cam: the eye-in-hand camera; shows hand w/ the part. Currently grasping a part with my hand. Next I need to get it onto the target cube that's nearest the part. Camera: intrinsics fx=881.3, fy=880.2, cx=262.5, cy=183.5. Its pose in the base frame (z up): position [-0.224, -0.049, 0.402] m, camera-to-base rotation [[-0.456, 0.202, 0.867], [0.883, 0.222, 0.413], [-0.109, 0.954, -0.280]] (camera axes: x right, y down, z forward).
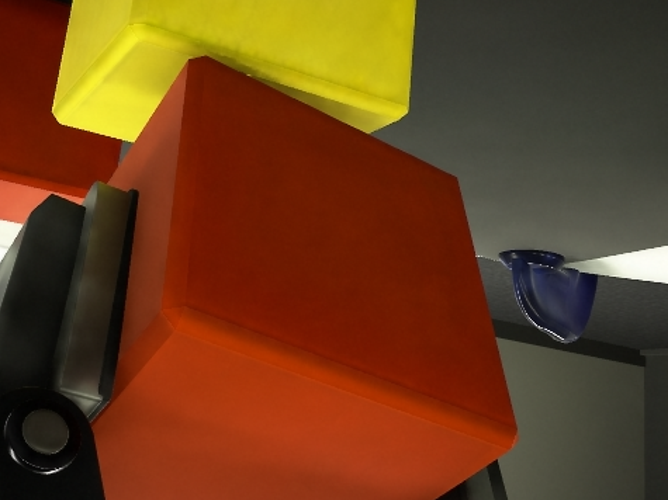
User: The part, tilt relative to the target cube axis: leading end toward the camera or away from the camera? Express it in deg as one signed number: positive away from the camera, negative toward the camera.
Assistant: 31
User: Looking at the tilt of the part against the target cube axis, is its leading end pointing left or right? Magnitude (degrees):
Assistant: left, 3 degrees
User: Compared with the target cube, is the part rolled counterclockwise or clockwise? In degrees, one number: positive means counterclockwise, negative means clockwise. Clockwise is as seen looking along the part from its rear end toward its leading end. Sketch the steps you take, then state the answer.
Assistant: Across its leading end, its midline runs from x=125, y=154 to x=373, y=260
Matched to the target cube, that would run from x=123, y=157 to x=376, y=257
So it's rolled about 2° clockwise
So: -2
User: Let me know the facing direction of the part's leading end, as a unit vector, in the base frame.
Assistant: [0.49, 0.15, -0.86]
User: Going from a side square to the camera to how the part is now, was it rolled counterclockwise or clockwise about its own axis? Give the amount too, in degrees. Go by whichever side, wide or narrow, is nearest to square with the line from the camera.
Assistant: clockwise, 30 degrees
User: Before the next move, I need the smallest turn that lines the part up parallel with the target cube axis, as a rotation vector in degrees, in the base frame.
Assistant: [-9, 30, 0]
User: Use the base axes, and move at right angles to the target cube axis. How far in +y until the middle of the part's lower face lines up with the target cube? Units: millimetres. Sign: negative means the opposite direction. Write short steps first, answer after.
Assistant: Move right ≈ -8.5 mm, along [-0.40, 0.92, 0.00]
Move away from the camera ≈ 2.8 mm, along [0.92, 0.40, 0.00]
y: -8.5 × 0.92 + 2.8 × 0.4 = -6.7 mm
So: -6.7
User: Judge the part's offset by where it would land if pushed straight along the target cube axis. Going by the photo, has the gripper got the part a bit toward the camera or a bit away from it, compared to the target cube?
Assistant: A bit toward the camera, 2.8 mm.
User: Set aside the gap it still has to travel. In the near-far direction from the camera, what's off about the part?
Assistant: It's too near the camera.
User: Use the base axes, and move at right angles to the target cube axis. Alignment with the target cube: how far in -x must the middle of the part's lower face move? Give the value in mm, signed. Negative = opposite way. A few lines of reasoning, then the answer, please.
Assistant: Move right ≈ -8.5 mm, along [-0.40, 0.92, 0.00]
Move away from the camera ≈ 2.8 mm, along [0.92, 0.40, 0.00]
x: -8.5 × -0.4 + 2.8 × 0.92 = 6.0 mm
So: -6.0
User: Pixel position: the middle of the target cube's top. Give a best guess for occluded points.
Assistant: x=217, y=122
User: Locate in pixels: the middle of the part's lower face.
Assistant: x=256, y=210
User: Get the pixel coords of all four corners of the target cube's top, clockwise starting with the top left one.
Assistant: x=134, y=35, x=409, y=120, x=274, y=180, x=50, y=123
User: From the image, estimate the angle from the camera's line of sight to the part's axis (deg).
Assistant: 45 degrees
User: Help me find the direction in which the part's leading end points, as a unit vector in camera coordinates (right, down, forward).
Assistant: [0.00, -0.68, 0.73]
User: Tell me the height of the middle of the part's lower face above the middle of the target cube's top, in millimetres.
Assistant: 16.0 mm
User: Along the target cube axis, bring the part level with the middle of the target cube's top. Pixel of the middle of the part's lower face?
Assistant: x=266, y=122
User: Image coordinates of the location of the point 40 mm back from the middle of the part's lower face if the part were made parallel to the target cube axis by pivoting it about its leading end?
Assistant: x=228, y=454
